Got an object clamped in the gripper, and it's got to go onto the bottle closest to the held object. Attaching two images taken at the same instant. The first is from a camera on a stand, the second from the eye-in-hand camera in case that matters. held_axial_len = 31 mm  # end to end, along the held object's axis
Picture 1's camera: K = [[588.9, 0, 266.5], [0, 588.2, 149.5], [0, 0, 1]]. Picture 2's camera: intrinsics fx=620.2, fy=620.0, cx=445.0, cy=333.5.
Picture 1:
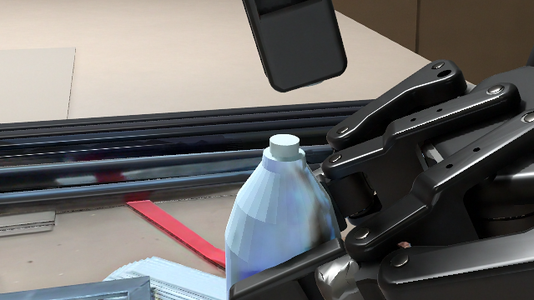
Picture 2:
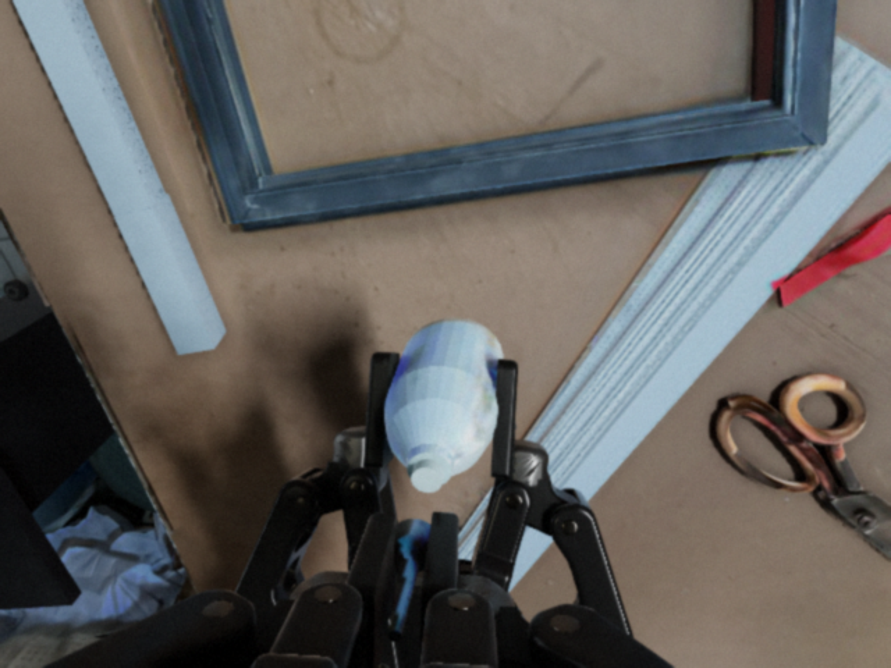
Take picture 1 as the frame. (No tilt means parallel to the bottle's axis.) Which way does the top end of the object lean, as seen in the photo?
Left
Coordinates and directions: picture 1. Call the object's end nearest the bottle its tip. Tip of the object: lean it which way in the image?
Left
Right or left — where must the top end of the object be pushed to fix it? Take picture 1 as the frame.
It must be pushed to the right.
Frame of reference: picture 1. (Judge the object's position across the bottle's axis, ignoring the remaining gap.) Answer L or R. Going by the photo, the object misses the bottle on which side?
R
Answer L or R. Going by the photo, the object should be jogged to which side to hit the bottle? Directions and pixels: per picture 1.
L
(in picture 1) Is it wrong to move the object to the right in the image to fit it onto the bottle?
Yes
